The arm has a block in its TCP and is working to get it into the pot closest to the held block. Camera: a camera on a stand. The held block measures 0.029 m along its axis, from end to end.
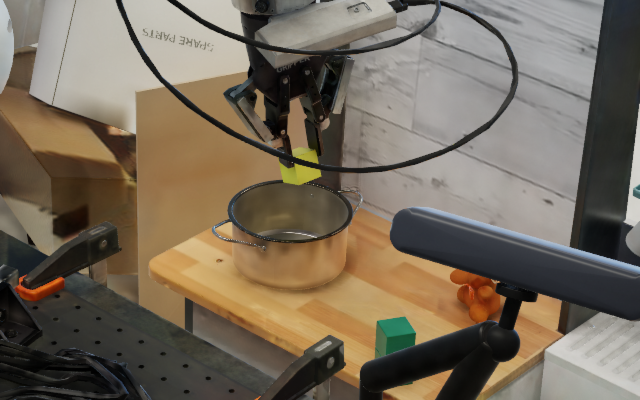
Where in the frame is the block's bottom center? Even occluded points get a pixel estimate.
(302, 179)
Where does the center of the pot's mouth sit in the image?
(290, 209)
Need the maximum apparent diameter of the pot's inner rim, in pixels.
116 px
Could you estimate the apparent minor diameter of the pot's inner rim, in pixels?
58 px
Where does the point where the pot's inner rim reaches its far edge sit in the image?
(291, 181)
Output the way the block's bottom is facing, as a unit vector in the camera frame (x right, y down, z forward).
[0.20, 0.94, 0.27]
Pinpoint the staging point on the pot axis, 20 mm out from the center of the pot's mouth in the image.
(290, 192)
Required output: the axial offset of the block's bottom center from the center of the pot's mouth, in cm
3.15 cm
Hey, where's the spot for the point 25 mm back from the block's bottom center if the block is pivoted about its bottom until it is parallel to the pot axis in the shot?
(303, 158)
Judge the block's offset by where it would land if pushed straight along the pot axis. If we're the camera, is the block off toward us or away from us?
away from us
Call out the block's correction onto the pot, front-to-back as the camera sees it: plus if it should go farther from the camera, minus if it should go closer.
-7.8 mm
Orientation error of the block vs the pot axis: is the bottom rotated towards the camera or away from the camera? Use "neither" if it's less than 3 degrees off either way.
Towards
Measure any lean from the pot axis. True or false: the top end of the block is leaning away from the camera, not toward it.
True
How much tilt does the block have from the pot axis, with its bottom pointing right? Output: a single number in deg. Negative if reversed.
14
